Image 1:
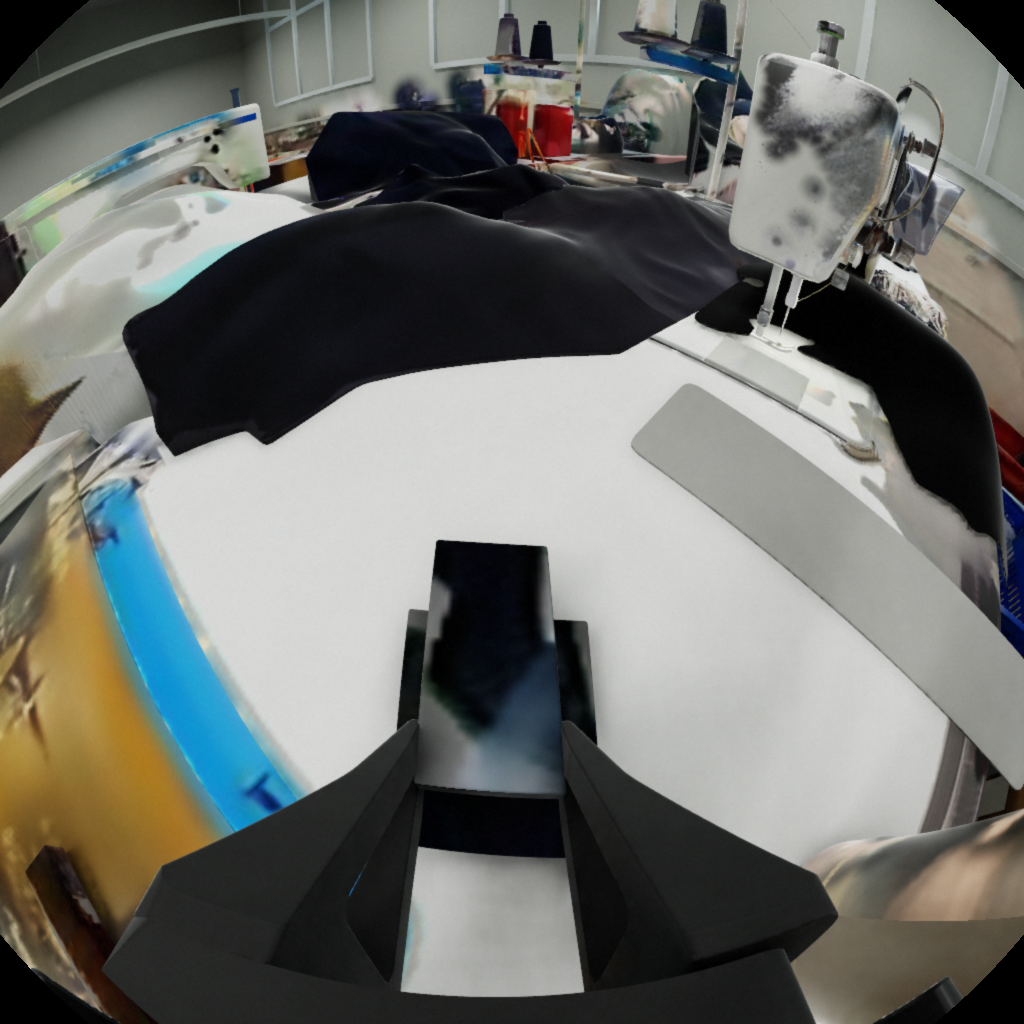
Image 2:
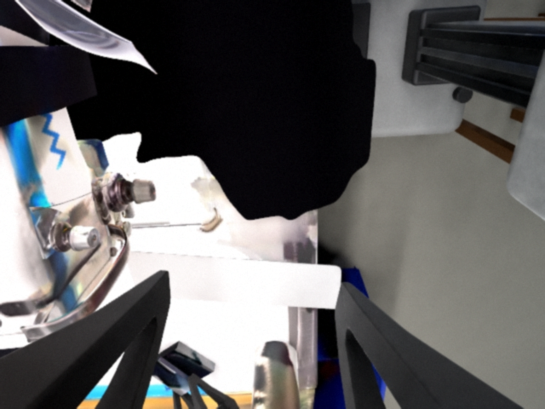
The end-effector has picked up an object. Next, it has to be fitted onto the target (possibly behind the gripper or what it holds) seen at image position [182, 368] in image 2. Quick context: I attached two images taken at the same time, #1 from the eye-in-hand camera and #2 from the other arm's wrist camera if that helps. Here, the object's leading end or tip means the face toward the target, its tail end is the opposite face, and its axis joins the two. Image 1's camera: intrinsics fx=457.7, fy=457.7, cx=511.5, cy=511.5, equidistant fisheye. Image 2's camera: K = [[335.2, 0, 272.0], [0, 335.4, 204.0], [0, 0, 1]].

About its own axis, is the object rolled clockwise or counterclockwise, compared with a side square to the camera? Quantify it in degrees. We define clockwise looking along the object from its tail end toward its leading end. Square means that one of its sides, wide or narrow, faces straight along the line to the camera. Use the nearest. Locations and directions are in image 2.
Clockwise, 24.6°
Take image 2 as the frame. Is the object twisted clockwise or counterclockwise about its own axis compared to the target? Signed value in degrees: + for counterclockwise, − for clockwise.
1.4
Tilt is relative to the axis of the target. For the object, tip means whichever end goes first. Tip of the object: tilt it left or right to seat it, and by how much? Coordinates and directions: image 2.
Left by 4.6°
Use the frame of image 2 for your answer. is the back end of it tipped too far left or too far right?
left
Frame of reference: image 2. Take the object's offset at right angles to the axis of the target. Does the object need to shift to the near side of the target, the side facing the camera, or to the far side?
far
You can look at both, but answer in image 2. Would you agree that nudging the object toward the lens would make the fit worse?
Yes
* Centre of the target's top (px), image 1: (495, 729)
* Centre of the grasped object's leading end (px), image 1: (490, 663)
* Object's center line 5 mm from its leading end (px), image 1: (490, 655)
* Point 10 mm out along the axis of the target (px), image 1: (494, 722)
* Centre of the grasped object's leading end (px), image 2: (171, 374)
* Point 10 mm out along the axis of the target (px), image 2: (181, 374)
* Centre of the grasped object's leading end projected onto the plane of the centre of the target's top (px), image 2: (174, 364)
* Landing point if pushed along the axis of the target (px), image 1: (492, 681)
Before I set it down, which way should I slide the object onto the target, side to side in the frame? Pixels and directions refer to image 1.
Right
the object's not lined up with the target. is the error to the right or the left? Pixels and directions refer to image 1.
to the left
